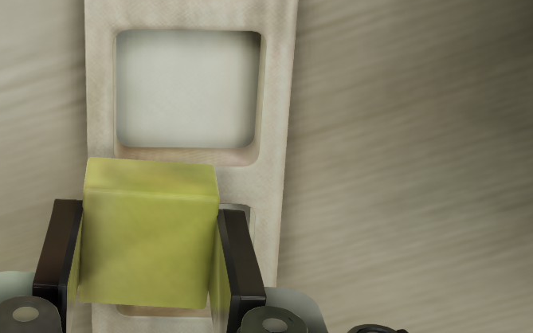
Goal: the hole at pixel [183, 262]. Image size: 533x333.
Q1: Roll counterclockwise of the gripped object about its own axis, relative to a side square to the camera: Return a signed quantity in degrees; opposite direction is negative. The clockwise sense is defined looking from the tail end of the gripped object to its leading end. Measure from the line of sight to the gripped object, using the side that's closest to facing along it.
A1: -4
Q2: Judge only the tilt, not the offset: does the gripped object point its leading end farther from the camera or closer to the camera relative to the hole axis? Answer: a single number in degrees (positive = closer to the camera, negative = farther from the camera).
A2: 0
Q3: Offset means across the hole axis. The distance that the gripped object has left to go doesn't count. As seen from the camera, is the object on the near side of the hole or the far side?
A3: near
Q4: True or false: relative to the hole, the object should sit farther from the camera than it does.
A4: True
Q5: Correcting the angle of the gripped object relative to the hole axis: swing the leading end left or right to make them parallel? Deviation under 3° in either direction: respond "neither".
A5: neither
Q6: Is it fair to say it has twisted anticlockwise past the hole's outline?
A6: No
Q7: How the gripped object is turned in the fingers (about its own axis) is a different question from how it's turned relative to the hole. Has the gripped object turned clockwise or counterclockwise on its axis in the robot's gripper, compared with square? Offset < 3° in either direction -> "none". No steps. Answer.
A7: none
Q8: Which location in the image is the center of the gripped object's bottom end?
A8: (146, 214)
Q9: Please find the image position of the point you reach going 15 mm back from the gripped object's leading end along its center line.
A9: (146, 248)
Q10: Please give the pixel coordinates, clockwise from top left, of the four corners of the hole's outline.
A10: (113, 202), (257, 204), (249, 318), (114, 316)
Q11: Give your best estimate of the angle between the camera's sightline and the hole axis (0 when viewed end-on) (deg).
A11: 35°
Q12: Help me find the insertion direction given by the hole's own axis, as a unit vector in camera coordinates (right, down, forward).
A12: [0.01, -0.37, 0.93]
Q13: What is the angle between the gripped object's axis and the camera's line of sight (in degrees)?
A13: 32°
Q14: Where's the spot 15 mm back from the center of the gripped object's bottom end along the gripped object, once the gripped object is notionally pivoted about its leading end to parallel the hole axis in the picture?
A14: (145, 247)
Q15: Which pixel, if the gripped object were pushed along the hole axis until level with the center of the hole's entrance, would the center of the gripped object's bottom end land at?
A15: (147, 183)
